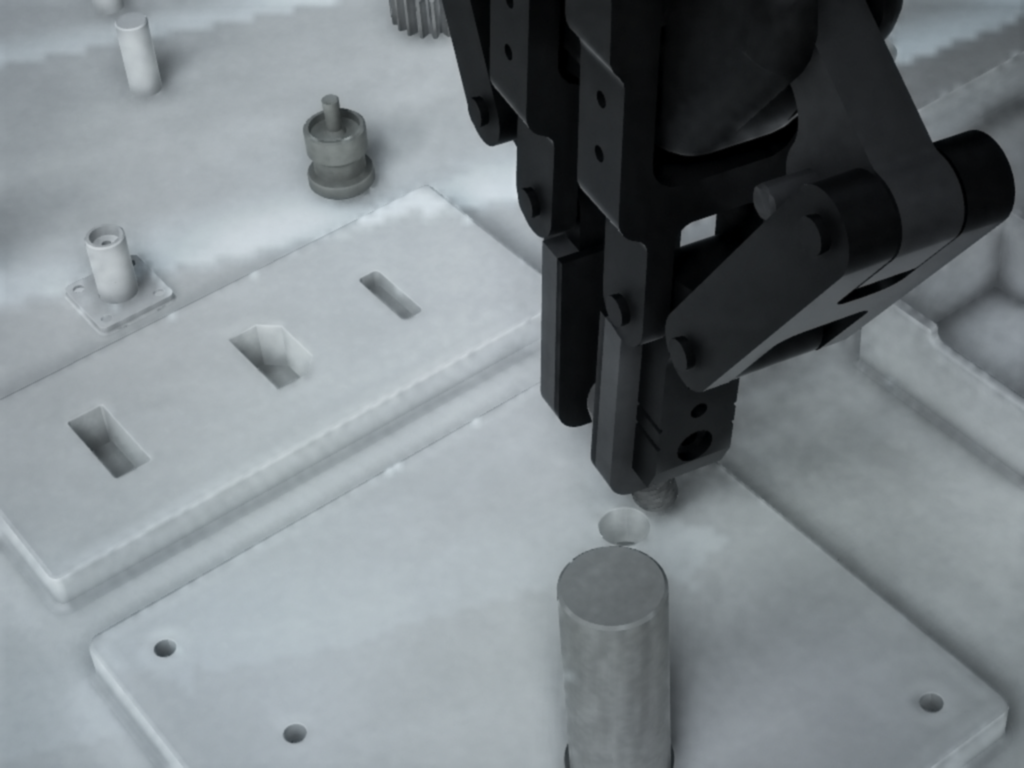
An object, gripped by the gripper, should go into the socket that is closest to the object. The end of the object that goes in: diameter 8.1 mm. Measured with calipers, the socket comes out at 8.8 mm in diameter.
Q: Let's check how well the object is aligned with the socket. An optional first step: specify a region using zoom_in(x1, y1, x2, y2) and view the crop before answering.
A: zoom_in(540, 390, 750, 600)
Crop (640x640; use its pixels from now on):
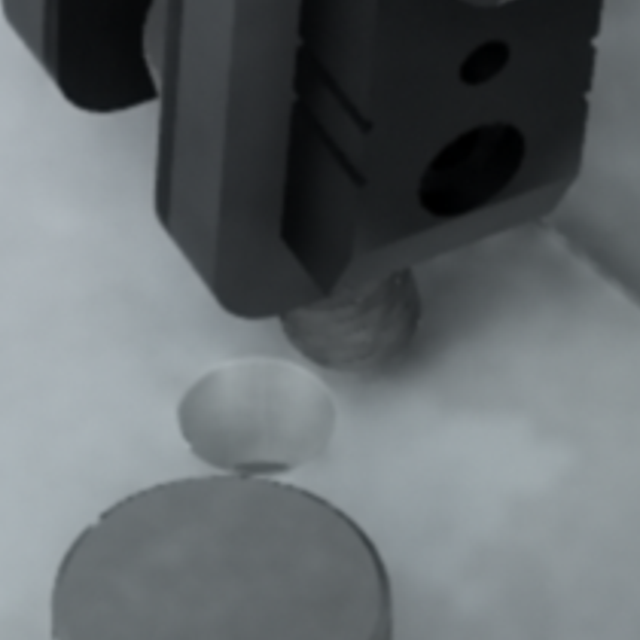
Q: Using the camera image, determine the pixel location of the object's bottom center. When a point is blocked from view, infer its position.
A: [352, 315]
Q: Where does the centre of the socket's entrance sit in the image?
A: [257, 414]
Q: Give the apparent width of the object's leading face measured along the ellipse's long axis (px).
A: 140 px
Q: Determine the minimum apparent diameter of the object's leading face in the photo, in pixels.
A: 111 px
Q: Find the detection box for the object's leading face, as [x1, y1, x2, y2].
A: [283, 258, 422, 373]
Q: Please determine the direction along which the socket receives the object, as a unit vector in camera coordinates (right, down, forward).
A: [0.06, 0.72, 0.69]
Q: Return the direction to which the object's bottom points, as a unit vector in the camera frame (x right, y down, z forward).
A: [0.24, 0.62, 0.75]
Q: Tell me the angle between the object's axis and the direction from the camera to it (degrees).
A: 37 deg
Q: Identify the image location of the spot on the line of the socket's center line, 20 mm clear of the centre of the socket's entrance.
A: [248, 172]
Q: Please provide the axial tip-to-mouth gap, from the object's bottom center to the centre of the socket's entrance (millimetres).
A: 2.2 mm
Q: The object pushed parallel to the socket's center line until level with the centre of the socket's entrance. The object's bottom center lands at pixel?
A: [353, 341]
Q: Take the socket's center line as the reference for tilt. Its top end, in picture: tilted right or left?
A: left
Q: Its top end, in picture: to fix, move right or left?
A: right
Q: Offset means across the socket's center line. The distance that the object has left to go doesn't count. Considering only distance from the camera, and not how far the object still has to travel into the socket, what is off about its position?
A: It is too far from the camera
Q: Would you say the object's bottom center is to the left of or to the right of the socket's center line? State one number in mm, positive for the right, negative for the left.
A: +5.7
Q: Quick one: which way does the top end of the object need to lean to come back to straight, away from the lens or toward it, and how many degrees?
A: Away from the lens, 7°
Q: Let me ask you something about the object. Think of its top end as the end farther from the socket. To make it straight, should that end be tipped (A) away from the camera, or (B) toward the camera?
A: A
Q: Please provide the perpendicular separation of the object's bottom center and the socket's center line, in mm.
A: 8.0 mm
